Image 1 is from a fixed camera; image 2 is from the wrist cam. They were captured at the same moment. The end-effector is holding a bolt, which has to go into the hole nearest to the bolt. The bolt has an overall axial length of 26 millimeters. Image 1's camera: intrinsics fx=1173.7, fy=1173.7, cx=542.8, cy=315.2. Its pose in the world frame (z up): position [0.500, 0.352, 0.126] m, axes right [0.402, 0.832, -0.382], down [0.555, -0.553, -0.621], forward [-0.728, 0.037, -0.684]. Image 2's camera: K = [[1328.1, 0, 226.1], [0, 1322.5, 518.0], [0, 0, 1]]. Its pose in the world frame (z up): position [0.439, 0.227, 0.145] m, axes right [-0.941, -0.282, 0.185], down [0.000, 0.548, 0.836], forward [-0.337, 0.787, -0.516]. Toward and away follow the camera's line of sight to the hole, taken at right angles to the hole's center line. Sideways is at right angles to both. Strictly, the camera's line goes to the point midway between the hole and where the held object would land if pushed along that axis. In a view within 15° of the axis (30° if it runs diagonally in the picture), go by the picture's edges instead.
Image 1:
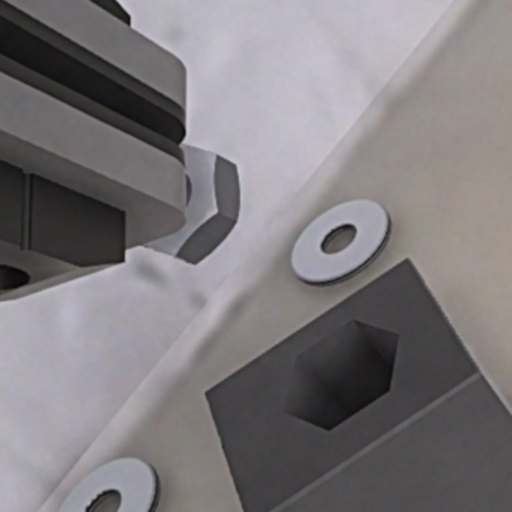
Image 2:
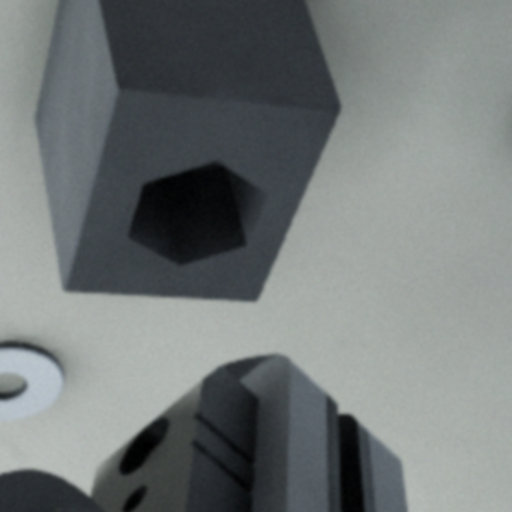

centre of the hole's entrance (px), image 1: (341, 373)
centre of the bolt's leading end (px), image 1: (198, 209)
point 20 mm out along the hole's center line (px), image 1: (251, 268)
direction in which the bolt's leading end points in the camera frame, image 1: [0.45, 0.25, 0.86]
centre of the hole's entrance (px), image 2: (197, 215)
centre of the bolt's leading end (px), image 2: (261, 402)
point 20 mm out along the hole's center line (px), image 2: (228, 343)
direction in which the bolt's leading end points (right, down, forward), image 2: [0.04, -0.62, 0.78]
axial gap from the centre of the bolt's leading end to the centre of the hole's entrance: 28.7 mm
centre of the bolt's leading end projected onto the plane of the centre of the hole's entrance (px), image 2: (213, 213)
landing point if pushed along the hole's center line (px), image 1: (332, 367)
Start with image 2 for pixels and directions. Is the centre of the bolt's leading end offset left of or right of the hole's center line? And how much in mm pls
2.0 mm right
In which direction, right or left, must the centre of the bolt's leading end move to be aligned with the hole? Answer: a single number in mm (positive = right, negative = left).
-2.0
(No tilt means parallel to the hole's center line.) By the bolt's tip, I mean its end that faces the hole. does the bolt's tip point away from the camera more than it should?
yes
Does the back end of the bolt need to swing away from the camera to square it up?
Yes
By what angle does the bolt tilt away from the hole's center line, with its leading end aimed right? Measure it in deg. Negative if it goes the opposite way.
+9
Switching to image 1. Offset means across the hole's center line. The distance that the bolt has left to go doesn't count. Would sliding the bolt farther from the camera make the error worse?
Yes
